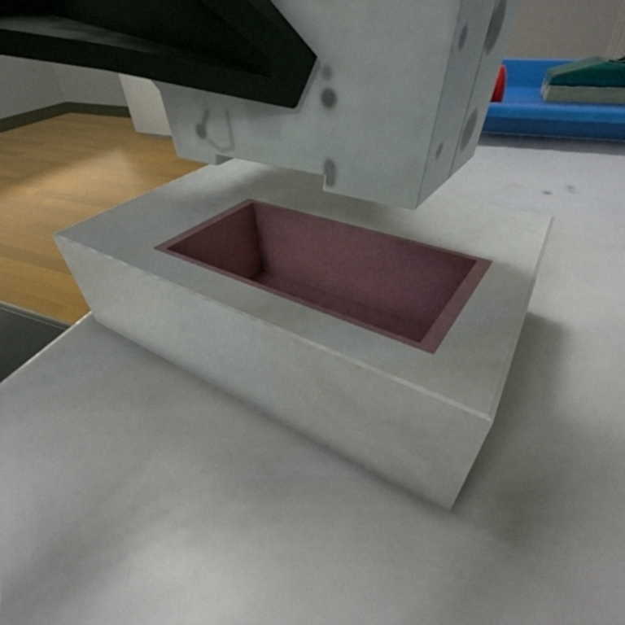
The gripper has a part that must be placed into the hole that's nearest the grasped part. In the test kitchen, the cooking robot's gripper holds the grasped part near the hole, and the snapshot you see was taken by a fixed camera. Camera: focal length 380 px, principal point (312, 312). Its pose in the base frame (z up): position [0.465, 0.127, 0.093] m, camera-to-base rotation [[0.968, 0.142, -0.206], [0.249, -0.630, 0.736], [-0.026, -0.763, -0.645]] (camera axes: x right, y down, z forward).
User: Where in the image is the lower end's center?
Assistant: (318, 159)

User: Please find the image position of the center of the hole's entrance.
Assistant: (314, 254)

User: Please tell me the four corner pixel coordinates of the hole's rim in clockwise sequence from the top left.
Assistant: (165, 249), (248, 200), (477, 260), (430, 347)

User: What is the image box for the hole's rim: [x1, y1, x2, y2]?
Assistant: [165, 200, 477, 347]

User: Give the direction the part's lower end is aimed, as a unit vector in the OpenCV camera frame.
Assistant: [0.05, 0.75, 0.66]

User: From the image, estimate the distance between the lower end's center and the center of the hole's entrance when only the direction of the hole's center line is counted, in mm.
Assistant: 23 mm

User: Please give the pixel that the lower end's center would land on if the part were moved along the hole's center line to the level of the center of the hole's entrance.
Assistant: (319, 238)

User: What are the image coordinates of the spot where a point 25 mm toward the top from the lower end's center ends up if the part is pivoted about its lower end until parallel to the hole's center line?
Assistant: (316, 39)

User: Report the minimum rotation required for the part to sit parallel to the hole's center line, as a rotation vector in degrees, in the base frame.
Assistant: [-1, 1, 0]

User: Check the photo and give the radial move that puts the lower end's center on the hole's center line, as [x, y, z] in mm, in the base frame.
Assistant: [0.9, -9.0, 0.0]

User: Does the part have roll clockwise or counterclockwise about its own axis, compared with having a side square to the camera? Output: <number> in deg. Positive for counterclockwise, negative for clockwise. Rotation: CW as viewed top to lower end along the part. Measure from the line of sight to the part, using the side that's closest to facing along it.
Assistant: -33

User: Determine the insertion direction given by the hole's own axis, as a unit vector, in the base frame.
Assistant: [0.00, 0.00, -1.00]

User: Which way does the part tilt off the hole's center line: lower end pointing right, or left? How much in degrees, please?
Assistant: Right, 1°

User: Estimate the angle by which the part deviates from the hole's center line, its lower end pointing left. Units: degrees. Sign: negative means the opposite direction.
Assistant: -1

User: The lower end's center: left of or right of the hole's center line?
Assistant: Right

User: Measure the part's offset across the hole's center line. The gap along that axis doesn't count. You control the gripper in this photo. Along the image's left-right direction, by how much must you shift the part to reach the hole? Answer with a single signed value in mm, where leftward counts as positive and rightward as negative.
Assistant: +1 mm

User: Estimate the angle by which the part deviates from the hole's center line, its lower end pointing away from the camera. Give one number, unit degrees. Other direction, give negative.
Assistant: 1

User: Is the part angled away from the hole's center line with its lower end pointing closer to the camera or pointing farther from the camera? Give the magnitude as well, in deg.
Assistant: Farther, 1°

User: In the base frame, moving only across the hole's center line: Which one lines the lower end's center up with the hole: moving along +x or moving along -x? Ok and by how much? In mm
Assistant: +x, 1 mm

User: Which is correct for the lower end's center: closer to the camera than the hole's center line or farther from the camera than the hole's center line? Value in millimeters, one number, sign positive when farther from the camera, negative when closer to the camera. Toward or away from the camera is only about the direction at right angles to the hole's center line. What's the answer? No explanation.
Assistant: 9

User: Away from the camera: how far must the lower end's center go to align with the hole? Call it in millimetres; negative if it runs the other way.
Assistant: -9
